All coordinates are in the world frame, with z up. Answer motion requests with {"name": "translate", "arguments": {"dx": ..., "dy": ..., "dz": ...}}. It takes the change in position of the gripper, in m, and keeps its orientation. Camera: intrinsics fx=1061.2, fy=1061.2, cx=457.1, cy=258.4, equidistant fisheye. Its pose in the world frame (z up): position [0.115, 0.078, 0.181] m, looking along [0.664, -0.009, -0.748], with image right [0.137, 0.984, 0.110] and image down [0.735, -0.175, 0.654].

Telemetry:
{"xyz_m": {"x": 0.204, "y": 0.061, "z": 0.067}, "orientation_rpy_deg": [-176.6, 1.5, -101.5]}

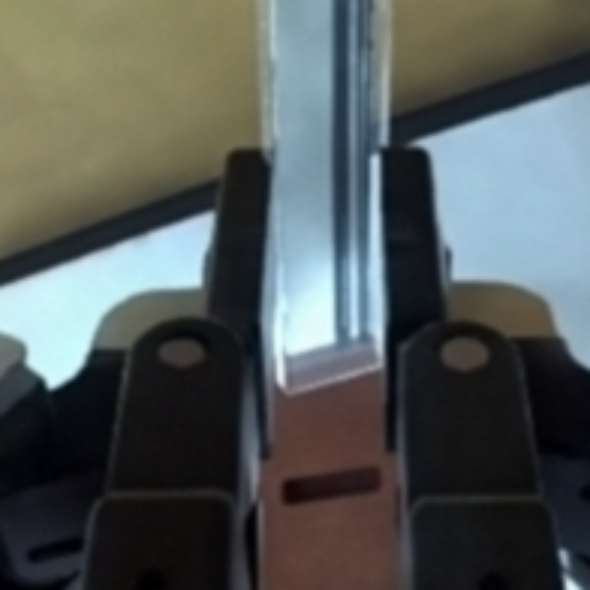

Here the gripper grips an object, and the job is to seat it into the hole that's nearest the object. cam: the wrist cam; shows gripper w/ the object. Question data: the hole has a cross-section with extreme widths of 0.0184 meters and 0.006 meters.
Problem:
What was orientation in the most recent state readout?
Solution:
[-176.6, 1.5, -101.5]
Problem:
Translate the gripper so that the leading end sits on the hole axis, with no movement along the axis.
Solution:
{"name": "translate", "arguments": {"dx": 0.000, "dy": -0.008, "dz": -0.004}}
